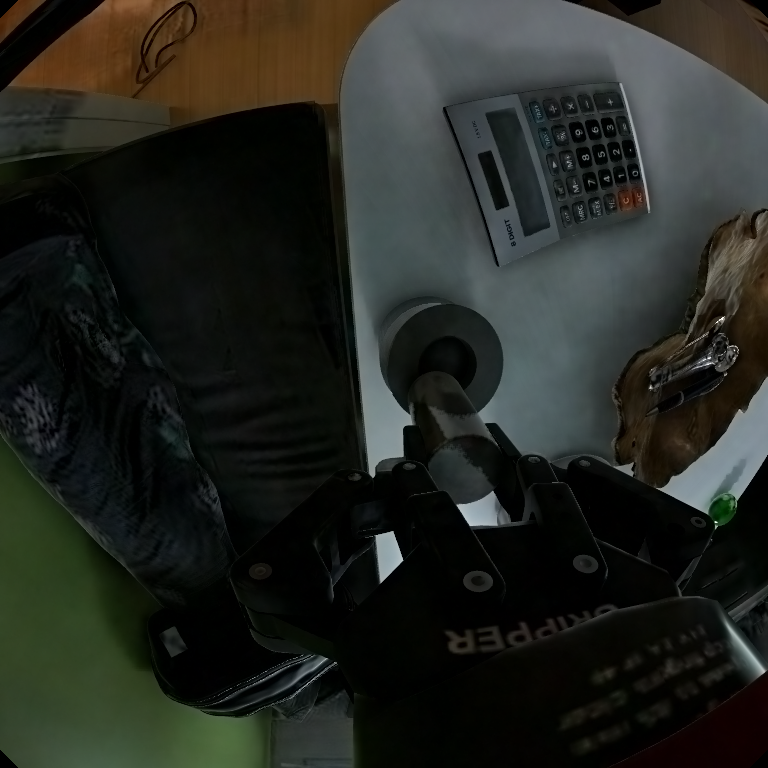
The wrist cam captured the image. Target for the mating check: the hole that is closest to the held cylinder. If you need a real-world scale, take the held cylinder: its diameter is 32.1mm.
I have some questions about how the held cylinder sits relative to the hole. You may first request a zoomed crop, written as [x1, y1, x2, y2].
[370, 270, 590, 490]
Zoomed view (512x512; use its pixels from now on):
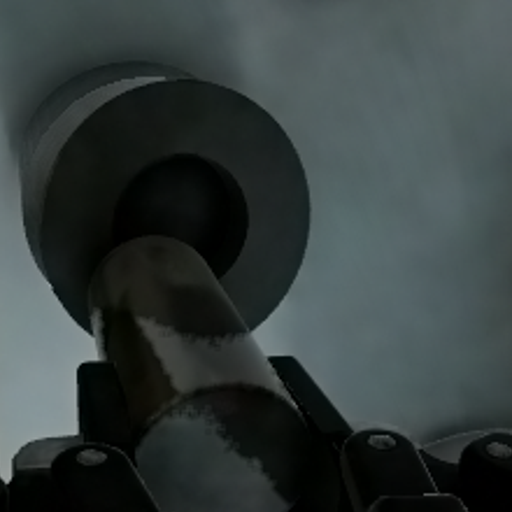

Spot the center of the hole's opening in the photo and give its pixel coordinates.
(182, 224)

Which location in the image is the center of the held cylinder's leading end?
(151, 296)

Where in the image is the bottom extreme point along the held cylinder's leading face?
(148, 354)

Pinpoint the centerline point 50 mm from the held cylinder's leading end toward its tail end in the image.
(187, 386)

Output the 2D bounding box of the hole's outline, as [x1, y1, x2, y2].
[112, 153, 248, 293]

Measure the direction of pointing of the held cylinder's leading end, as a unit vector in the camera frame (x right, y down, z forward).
[-0.01, -0.32, 0.95]

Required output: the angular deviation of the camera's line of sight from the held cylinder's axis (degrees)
22°

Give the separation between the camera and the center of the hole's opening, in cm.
21.7 cm

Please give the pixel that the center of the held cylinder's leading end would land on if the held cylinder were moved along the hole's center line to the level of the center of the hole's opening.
(145, 290)

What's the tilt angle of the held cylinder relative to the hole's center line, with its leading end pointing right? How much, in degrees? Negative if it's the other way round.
7

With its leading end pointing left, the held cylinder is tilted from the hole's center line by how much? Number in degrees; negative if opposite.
-7

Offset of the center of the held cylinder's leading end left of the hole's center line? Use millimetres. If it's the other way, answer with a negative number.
9.1

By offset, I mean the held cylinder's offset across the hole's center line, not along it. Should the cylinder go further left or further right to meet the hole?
right

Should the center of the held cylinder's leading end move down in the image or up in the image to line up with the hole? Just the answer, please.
Up

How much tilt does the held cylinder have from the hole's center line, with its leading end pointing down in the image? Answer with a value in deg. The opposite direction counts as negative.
-5

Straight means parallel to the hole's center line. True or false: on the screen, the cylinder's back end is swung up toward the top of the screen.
False
